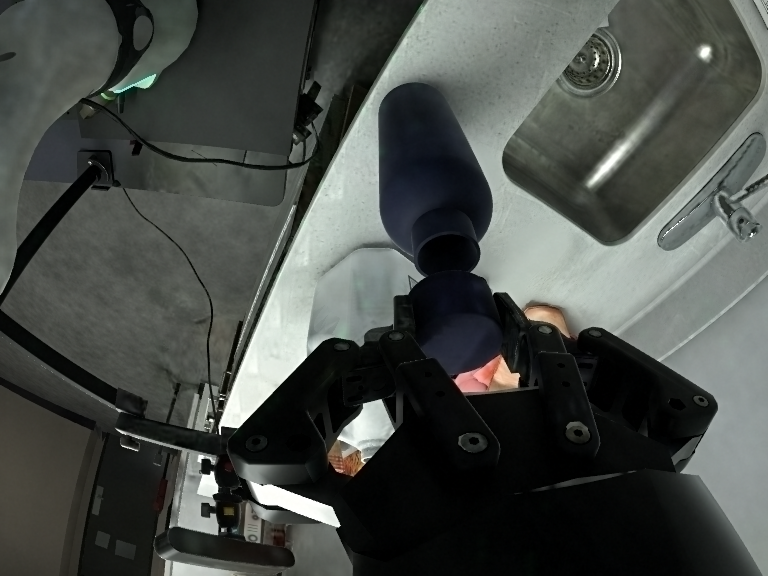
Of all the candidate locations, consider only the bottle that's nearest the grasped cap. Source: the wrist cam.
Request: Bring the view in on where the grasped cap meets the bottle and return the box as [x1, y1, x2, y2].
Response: [340, 210, 520, 390]
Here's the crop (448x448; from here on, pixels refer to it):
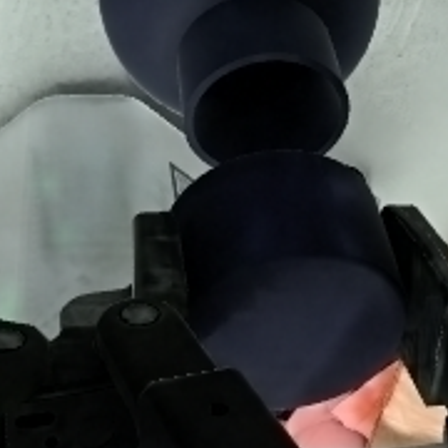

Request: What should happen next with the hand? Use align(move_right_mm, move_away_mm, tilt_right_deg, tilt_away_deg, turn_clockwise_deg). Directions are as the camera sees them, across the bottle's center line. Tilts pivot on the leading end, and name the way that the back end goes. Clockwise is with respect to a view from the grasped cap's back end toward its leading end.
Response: align(3.6, -0.1, -1, 6, 0)

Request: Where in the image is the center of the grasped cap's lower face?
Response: [271, 232]

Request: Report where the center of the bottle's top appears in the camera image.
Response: [267, 119]

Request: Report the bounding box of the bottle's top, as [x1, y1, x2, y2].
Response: [183, 53, 349, 177]

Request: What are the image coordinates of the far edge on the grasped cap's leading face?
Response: [284, 303]

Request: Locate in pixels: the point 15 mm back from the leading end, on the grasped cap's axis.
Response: [282, 290]

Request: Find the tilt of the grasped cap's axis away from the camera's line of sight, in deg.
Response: 45

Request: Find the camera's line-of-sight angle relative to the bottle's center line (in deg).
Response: 44

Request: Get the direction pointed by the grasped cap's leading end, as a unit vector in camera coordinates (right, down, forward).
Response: [-0.01, -0.66, 0.75]

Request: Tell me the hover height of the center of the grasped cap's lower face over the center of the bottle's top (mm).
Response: 31.3

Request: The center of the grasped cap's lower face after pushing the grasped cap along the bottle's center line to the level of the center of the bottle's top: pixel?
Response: [251, 122]
